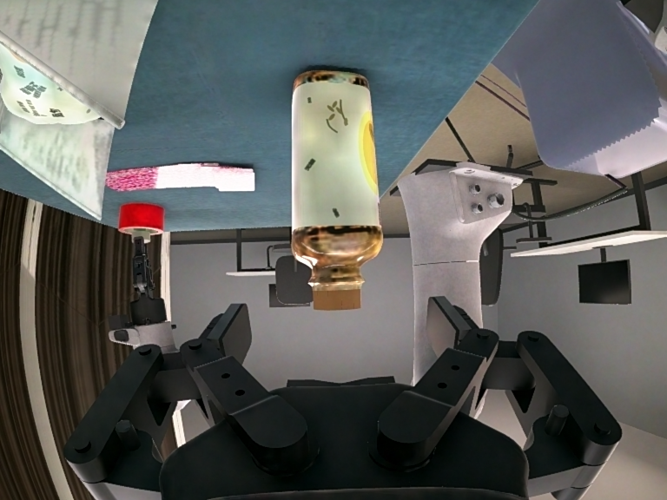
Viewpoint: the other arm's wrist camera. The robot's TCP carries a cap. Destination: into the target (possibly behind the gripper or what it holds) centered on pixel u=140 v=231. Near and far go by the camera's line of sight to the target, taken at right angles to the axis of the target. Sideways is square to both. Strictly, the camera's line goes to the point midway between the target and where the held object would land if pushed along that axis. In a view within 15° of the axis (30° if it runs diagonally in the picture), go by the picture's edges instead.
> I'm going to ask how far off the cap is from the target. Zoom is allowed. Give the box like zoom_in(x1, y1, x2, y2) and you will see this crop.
zoom_in(100, 170, 200, 270)
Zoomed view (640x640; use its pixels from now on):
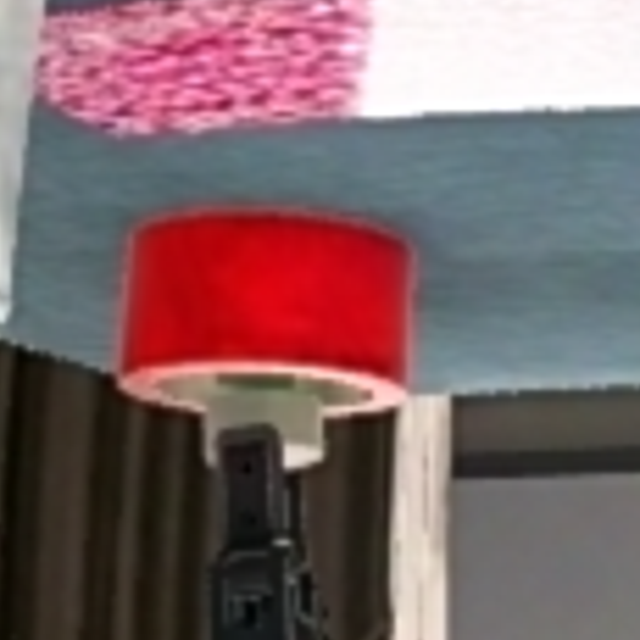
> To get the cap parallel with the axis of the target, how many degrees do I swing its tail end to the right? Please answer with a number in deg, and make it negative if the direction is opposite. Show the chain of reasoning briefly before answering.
Leading end at (262, 404)
10 mm back along its center line: (263, 434)
If it were straight, that would be at (261, 435)
The difference has a component of 2.5 px to the right
At about 2.93 px/mm, that's 2.5 / 2.93 = 0.9 mm
Its tail end leans asin(0.9 / 10) = 5° that way, so its leading end points to the left
So: -5
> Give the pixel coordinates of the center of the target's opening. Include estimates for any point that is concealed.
(262, 391)
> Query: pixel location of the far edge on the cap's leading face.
(262, 419)
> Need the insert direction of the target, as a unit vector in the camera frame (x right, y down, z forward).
[-0.04, -0.99, 0.10]
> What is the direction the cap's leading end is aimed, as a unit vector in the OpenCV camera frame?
[-0.16, -0.98, 0.13]
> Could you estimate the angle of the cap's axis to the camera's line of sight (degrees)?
76
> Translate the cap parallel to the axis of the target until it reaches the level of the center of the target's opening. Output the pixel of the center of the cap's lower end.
(263, 390)
